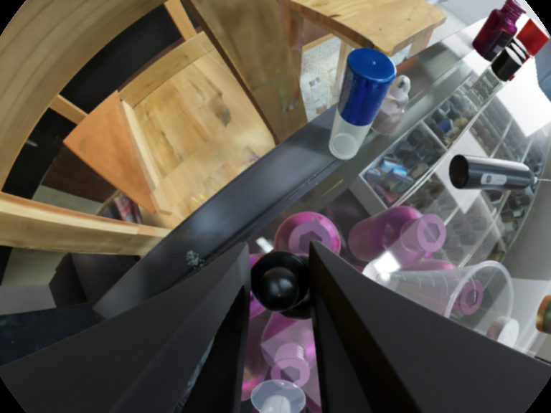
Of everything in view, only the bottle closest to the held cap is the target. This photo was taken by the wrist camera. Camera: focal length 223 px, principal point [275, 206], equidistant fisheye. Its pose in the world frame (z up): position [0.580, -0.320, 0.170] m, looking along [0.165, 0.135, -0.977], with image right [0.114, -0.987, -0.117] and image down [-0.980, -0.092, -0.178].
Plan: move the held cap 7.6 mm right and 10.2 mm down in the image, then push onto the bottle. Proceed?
No. Tilt the held cap's back end 4° left, pivoting on its leading end. Then make that move, and push it straight on.
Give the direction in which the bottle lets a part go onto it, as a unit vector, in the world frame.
[0.00, 0.00, -1.00]
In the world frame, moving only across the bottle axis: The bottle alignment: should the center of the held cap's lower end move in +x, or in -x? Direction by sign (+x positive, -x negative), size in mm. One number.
-9.2
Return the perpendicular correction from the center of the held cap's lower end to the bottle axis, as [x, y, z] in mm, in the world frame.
[-9.2, -8.7, 0.0]
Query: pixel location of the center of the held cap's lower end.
[280, 276]
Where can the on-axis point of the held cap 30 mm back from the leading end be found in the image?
[277, 291]
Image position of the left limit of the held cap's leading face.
[253, 276]
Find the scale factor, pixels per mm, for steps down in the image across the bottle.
2.3
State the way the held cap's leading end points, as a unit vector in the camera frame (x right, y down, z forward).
[0.05, 0.17, 0.98]
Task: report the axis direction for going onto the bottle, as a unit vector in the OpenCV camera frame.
[0.12, 0.18, 0.98]
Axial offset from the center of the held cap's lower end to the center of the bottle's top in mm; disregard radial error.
Unclear when looking along the axis: about 0 to 8 mm. A side view would settle it.
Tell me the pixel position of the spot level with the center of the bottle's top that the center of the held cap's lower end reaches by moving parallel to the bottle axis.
[281, 275]
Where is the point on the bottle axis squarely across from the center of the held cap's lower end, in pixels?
[299, 301]
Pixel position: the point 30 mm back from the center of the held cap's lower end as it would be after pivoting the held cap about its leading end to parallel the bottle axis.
[270, 291]
